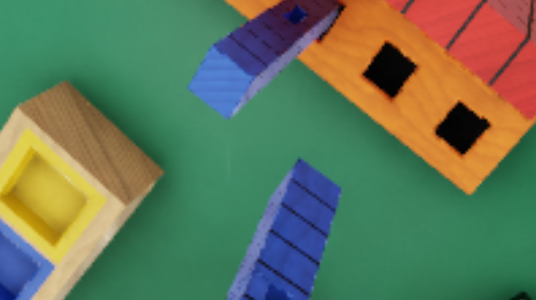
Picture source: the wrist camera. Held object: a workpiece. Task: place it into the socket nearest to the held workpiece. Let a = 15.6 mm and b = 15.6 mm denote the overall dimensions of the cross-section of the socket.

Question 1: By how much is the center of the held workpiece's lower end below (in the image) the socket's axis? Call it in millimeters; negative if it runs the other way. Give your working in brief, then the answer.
Leading end at x=306, y=192, socket at x=389, y=70
Gap along the axis ≈ 132.7 mm
Pushed straight in, it lands at x=384, y=76
Its miss has a component of 5.9 px down in the image
Scale that way ≈ 2.74 px/mm
Offset = 5.9 / 2.74 = 2.2 mm
Answer: 2.2
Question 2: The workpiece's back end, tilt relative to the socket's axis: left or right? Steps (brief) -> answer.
Leading end at x=306, y=192
50 mm back along its center line: x=271, y=286
If it were straight, that would be at x=255, y=269
The difference has a component of 16.4 px right
At about 4.35 px/mm, that's 16.4 / 4.35 = 3.8 mm
Its back end leans asin(3.8 / 50) = 4° that way, so its leading end points left
Answer: Right
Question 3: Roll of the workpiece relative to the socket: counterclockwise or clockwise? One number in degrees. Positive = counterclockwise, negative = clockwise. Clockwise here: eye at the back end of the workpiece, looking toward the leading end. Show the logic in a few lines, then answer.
Across its leading end, its midline runs from x=285, y=177 to x=327, y=208
Matched to the socket, that would run from x=284, y=177 to x=327, y=207
So it's rolled about 1° clockwise
Answer: -1
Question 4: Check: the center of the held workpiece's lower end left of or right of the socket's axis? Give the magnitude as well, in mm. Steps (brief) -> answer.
Leading end at x=306, y=192, socket at x=389, y=70
Gap along the axis ≈ 132.7 mm
Pushed straight in, it lands at x=384, y=76
Its miss has a component of 4.5 px left
Scale that way ≈ 2.58 px/mm
Offset = 4.5 / 2.58 = 1.7 mm
Answer: Left, 1.7 mm
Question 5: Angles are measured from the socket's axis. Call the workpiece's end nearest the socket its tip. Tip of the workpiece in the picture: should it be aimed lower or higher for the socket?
lower
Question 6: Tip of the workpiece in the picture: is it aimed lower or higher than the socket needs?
higher
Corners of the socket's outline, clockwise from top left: x=385, y=38, x=419, y=66, x=392, y=101, x=359, y=75
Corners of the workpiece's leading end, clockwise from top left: x=299, y=157, x=342, y=188, x=312, y=226, x=270, y=196
